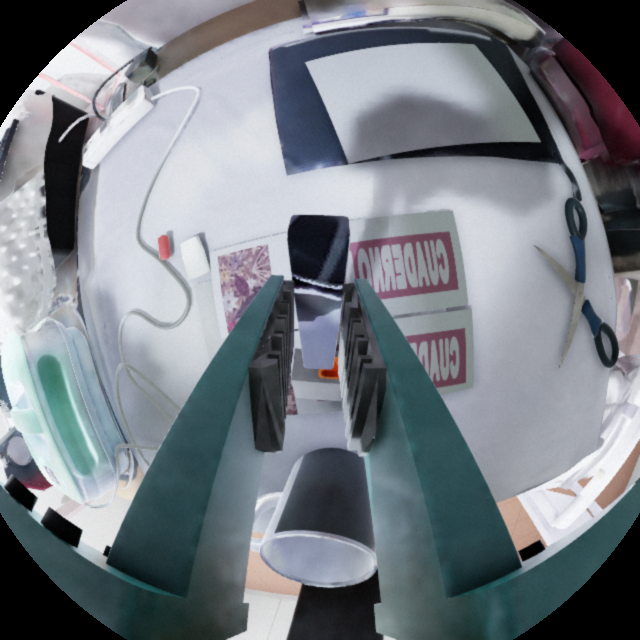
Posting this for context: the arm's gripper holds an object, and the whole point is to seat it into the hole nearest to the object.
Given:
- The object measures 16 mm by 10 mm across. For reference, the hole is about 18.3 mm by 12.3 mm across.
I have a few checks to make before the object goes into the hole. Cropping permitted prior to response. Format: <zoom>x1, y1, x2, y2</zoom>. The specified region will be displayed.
<zoom>250, 290, 370, 410</zoom>
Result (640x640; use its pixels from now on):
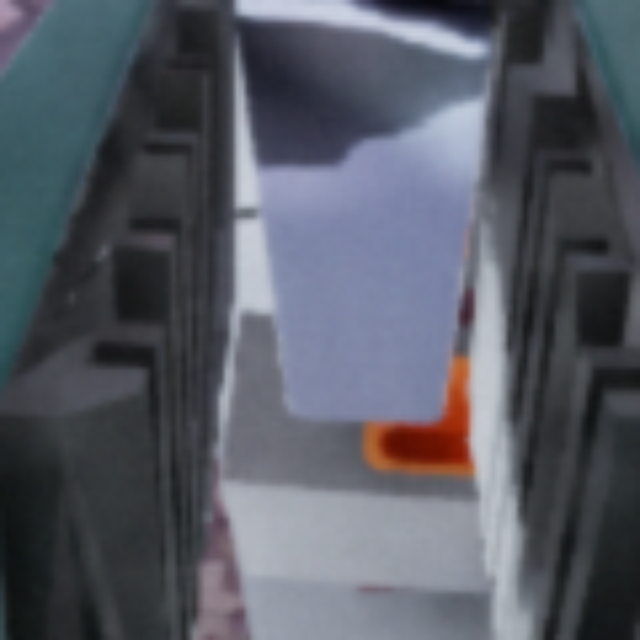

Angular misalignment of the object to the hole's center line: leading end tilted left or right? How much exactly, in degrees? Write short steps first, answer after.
Leading end at (367, 379)
50 mm back along its center line: (367, 117)
If it were straight, that would be at (375, 114)
The difference has a component of 7.5 px left
At about 14.04 px/mm, that's 7.5 / 14.04 = 0.5 mm
Its rear end leans asin(0.5 / 50) = 1° that way, so its leading end points right
So: right, 1 degree
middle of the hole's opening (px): (461, 415)
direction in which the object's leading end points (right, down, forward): [0.00, 0.51, 0.86]
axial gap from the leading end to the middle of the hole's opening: 16.1 mm
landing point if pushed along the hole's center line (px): (365, 432)
